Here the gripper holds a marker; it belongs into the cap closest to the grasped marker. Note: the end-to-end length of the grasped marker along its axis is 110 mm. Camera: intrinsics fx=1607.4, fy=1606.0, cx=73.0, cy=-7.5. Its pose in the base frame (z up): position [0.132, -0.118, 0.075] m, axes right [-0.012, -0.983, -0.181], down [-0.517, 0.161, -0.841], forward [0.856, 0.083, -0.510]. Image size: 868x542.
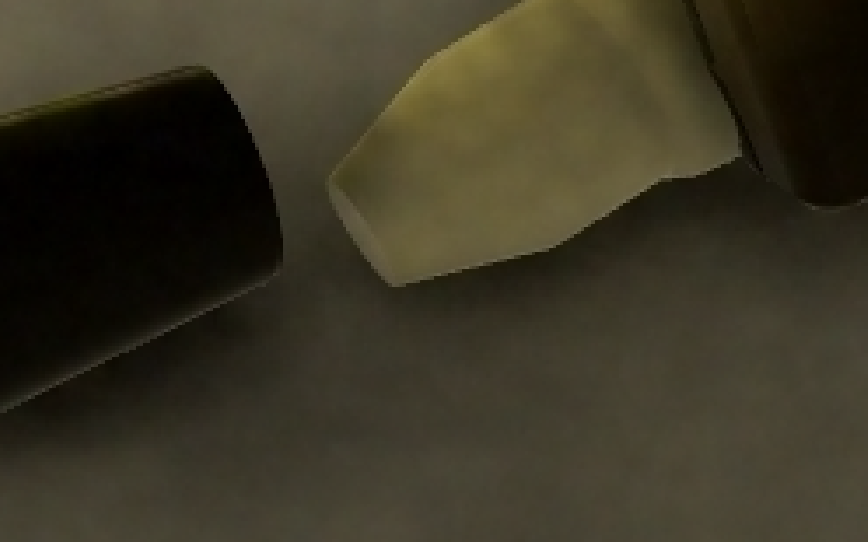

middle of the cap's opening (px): (229, 171)
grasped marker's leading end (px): (360, 232)
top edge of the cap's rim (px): (189, 68)
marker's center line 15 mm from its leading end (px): (552, 113)
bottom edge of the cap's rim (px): (269, 277)
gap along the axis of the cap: 6.4 mm
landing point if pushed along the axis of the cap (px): (271, 267)
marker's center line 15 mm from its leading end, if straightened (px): (562, 155)
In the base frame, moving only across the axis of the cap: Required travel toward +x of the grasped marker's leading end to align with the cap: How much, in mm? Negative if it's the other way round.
5.1
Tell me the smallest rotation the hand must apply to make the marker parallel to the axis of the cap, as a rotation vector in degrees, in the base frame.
[13, 4, -1]
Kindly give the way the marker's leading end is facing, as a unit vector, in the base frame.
[-0.33, 0.92, -0.23]
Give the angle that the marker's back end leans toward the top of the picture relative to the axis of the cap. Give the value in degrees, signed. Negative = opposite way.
10.8
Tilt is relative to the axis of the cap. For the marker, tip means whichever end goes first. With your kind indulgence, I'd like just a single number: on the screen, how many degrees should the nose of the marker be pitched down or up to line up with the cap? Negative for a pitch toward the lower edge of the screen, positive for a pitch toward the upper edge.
+10.8°
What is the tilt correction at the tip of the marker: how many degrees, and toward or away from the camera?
8.0° toward the camera
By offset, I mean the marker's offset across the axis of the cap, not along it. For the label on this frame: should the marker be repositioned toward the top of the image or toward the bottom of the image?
Top
